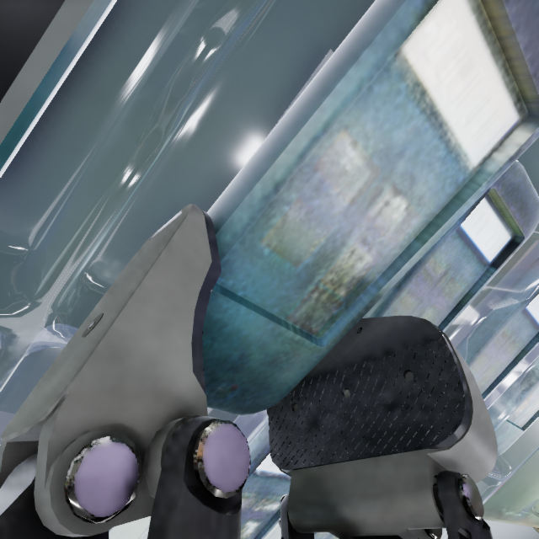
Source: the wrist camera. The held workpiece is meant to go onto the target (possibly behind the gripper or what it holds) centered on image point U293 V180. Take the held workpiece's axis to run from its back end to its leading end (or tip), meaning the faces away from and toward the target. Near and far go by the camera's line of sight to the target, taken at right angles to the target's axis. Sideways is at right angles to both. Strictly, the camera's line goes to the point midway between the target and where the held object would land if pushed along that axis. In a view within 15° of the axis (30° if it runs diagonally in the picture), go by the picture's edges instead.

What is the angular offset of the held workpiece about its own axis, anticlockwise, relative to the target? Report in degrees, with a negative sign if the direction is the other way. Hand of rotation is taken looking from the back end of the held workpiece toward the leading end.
-1

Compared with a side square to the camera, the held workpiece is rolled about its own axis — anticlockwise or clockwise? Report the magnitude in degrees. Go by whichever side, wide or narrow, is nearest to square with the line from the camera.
Clockwise, 3 degrees

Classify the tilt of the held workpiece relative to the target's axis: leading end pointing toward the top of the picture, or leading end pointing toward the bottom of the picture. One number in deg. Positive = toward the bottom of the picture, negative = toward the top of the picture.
-4

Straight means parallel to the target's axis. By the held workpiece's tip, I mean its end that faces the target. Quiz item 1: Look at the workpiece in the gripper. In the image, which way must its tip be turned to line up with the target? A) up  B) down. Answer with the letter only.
B

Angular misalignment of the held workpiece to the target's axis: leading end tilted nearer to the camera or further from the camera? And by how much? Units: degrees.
Further, 1 degree

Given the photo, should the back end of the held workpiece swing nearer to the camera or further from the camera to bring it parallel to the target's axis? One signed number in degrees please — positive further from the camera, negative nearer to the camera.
1

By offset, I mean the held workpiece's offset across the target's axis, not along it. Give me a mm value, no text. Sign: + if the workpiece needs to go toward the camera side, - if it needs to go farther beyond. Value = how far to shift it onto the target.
-5

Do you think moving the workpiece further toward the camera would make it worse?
Yes
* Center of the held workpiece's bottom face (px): (332, 204)
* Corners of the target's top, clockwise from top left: (330, 46), (390, 123), (265, 284), (190, 240)
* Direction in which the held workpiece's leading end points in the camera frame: [-0.33, -0.51, 0.79]
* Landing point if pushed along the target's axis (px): (280, 174)
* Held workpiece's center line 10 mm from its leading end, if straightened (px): (354, 218)
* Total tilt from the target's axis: 5 degrees
